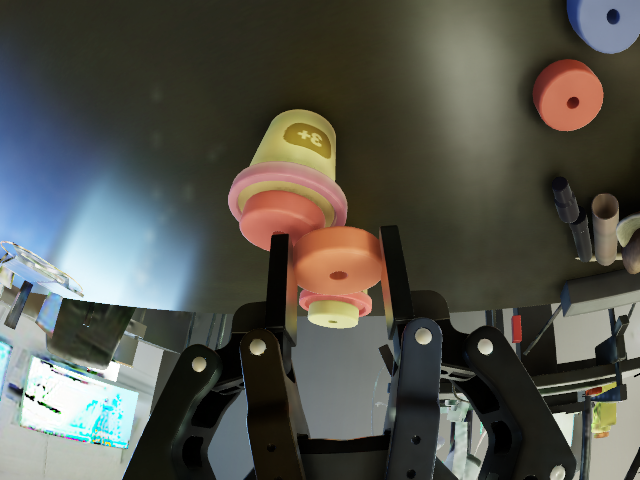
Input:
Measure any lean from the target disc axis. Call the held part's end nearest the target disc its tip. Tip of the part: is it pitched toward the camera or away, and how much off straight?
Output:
Away, 6°

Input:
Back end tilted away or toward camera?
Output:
toward

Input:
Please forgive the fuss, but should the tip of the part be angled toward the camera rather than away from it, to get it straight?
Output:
Yes

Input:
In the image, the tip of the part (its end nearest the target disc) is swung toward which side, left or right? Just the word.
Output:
left

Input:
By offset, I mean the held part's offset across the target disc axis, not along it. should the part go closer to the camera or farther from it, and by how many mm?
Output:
farther from the camera, 5.0 mm

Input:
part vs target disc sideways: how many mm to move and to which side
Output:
24.7 mm, left
